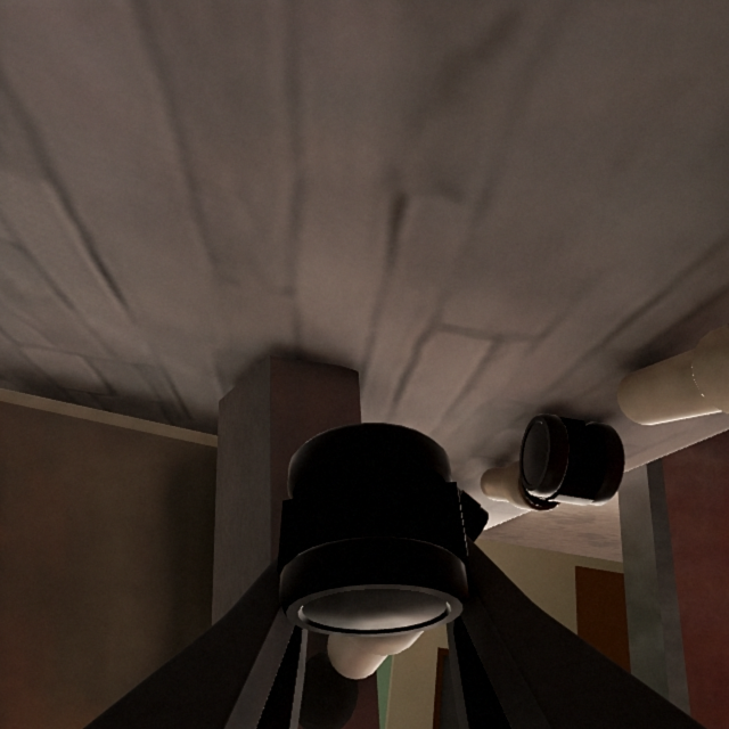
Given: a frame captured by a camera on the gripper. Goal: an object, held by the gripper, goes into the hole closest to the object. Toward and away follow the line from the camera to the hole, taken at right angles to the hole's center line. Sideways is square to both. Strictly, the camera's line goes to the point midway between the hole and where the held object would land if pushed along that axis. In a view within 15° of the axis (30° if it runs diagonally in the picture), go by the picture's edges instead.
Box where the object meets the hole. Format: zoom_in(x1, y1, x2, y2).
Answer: zoom_in(200, 349, 580, 729)
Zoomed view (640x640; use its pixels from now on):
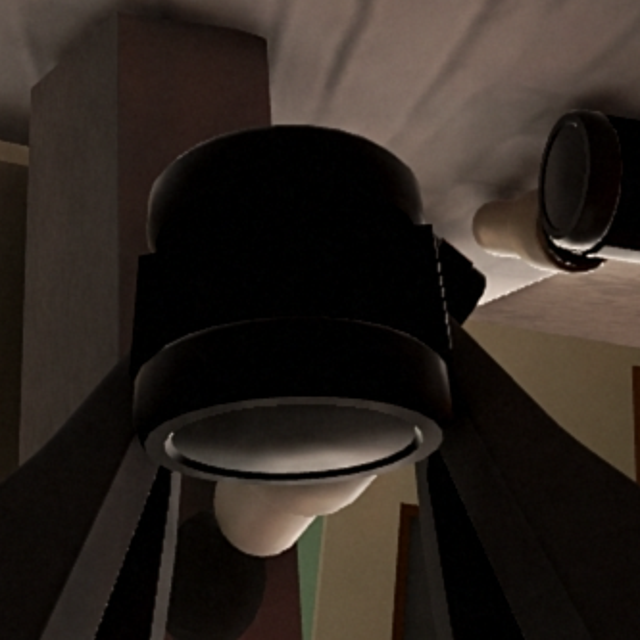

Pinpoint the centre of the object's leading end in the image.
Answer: (261, 502)

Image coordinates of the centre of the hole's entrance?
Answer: (212, 578)

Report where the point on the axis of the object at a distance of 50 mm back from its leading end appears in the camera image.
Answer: (323, 402)

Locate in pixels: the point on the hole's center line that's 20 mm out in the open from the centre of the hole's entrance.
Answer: (276, 601)

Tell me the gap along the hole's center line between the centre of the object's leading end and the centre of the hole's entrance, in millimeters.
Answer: 4 mm

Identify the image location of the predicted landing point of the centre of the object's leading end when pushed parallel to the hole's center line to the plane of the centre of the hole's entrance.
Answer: (249, 500)

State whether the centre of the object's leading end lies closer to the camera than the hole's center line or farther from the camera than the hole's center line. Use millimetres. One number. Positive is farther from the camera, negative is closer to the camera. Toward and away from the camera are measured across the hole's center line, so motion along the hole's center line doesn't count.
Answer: 3

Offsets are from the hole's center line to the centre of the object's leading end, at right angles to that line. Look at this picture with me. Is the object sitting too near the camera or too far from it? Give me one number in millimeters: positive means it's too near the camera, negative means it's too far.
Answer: -3 mm

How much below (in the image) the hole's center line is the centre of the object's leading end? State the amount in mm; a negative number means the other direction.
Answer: -12

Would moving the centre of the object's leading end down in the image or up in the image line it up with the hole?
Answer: down

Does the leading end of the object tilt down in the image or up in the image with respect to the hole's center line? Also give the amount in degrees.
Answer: down, 12°

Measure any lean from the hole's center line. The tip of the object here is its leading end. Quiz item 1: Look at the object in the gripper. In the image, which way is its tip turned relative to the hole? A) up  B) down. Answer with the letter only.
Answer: B

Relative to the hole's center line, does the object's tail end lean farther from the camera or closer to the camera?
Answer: closer
